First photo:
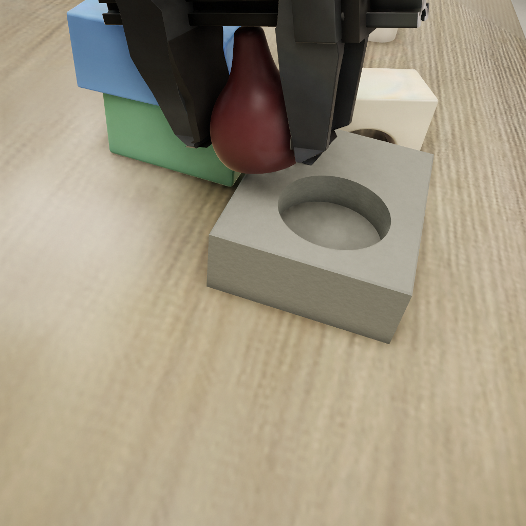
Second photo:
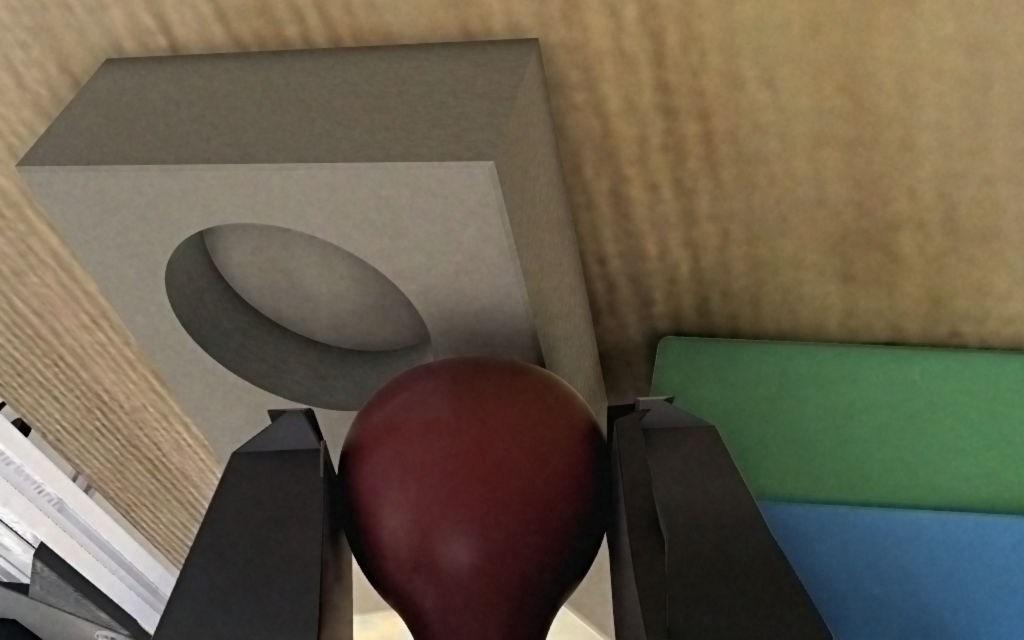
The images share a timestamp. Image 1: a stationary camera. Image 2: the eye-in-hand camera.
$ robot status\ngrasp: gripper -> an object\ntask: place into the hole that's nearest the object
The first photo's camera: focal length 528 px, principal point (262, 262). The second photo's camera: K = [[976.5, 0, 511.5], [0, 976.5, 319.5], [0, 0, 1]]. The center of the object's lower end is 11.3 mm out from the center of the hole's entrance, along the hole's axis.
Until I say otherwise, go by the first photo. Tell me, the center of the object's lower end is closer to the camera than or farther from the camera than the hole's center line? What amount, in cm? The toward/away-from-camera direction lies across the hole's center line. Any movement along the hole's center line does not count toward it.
Farther, 0.78 cm
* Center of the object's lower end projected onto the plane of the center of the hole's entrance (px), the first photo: (260, 182)
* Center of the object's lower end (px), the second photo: (473, 421)
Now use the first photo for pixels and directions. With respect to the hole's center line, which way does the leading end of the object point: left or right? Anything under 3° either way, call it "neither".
Right
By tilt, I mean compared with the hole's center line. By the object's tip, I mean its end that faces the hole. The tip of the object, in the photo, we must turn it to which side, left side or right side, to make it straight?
left
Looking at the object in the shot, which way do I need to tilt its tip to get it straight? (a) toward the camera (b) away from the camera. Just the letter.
b
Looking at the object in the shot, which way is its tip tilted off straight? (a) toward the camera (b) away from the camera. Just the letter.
a
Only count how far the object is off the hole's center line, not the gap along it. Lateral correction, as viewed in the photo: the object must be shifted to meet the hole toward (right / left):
Right
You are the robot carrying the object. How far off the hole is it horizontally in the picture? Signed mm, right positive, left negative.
-26.8 mm
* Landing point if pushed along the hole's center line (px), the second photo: (494, 353)
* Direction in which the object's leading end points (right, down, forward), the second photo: [-0.05, -0.78, 0.62]
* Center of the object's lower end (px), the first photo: (263, 154)
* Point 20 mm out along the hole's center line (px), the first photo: (347, 160)
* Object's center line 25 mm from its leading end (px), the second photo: (480, 612)
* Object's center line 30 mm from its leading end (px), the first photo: (252, 63)
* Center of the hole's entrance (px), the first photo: (334, 210)
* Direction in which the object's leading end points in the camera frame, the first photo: [0.11, 0.80, 0.59]
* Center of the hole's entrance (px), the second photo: (298, 326)
